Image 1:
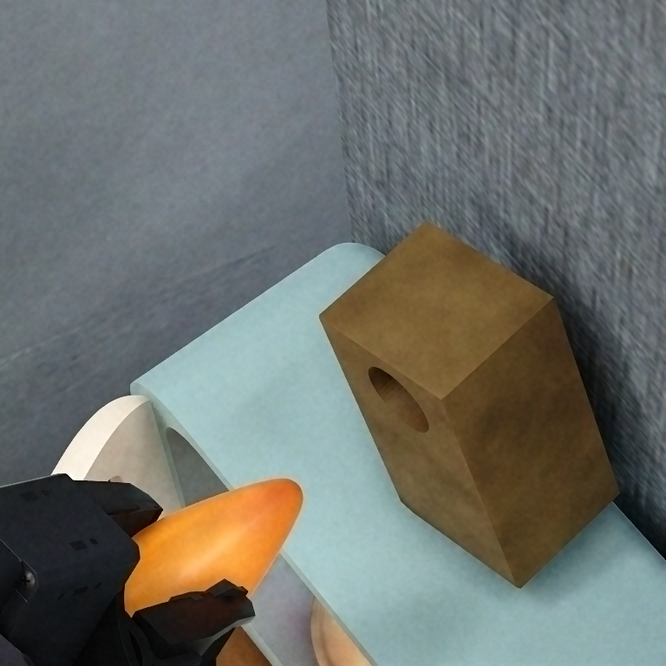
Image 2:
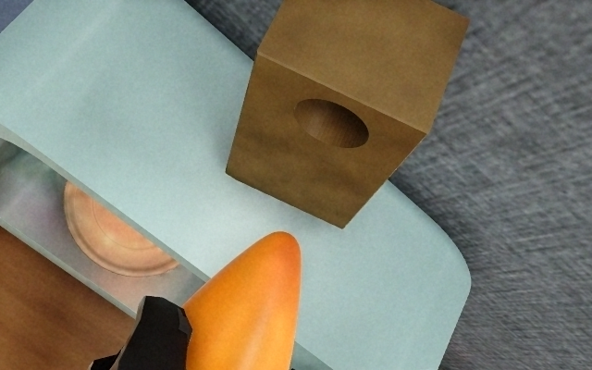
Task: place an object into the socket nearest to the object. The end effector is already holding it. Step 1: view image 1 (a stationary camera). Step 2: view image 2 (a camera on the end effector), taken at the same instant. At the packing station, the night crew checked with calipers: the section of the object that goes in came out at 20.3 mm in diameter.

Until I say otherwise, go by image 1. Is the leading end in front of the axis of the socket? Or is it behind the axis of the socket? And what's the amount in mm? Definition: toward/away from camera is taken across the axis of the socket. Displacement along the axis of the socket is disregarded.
In front, 3 mm
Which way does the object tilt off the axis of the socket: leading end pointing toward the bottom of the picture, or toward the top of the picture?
Down
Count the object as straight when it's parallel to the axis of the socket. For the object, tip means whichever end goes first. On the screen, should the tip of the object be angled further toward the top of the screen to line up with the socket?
Yes
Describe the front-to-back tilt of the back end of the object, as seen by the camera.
Leaning away from the camera
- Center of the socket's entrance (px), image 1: [398, 399]
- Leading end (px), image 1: [299, 485]
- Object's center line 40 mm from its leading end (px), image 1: [172, 588]
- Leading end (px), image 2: [289, 234]
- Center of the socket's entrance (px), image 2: [330, 124]
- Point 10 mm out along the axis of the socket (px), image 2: [317, 154]
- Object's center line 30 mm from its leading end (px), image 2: [230, 345]
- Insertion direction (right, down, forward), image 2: [0.37, -0.83, 0.41]
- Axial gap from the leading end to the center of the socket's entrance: 35 mm
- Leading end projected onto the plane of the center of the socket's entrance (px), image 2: [338, 121]
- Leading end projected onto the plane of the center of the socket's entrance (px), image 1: [398, 394]
